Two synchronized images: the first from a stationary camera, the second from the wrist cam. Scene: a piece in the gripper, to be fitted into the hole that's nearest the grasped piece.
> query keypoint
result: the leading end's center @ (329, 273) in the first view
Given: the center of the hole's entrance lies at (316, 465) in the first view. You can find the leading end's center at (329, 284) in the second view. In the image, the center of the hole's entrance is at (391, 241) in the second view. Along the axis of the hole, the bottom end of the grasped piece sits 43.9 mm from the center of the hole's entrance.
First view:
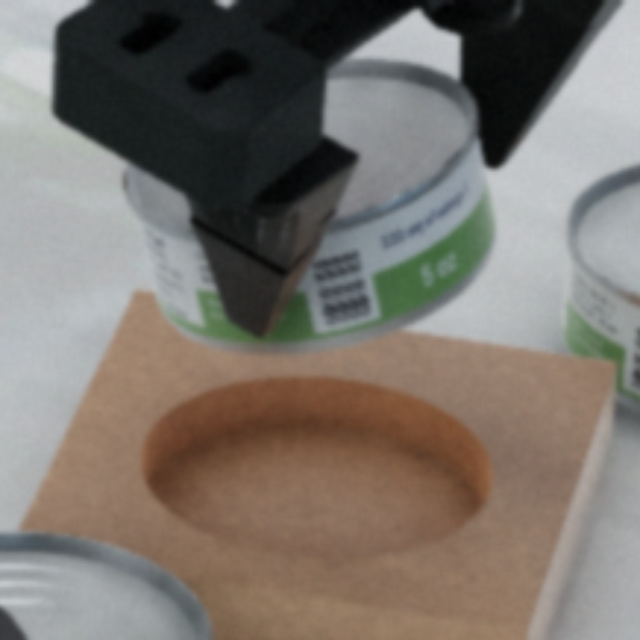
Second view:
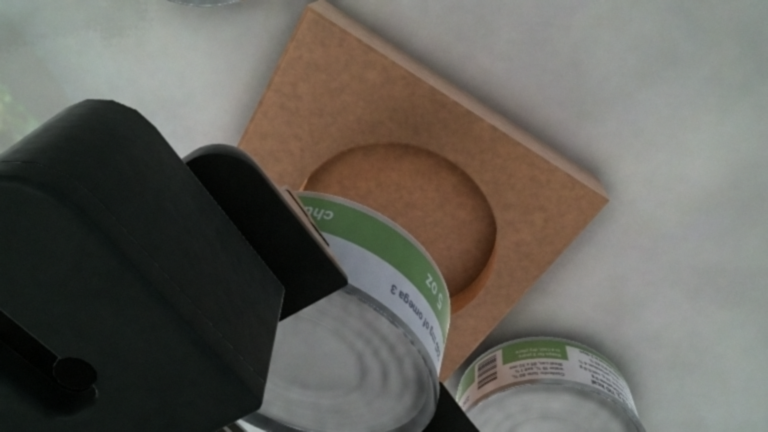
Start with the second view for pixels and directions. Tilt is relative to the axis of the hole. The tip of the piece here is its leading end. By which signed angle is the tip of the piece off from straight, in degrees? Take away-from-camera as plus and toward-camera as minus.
-15°

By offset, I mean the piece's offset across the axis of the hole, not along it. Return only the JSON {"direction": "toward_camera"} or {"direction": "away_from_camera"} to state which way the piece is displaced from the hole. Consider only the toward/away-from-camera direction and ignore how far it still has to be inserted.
{"direction": "toward_camera"}

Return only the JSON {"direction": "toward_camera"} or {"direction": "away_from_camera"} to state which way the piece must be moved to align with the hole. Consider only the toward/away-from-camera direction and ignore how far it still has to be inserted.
{"direction": "away_from_camera"}

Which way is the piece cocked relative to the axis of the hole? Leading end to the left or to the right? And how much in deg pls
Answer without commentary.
1° right

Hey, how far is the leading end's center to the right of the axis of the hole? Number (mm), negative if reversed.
-16

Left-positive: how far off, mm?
16 mm
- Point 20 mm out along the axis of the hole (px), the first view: (321, 393)
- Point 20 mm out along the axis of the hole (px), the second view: (384, 266)
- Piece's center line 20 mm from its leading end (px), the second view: (309, 330)
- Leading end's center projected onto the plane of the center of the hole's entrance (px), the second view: (355, 226)
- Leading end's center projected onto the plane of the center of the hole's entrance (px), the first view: (319, 431)

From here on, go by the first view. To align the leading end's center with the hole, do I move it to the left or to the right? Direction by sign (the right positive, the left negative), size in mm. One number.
0

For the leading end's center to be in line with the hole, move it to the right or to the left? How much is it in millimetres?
0 mm

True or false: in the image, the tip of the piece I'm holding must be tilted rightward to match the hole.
False

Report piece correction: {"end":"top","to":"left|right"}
{"end":"top","to":"right"}
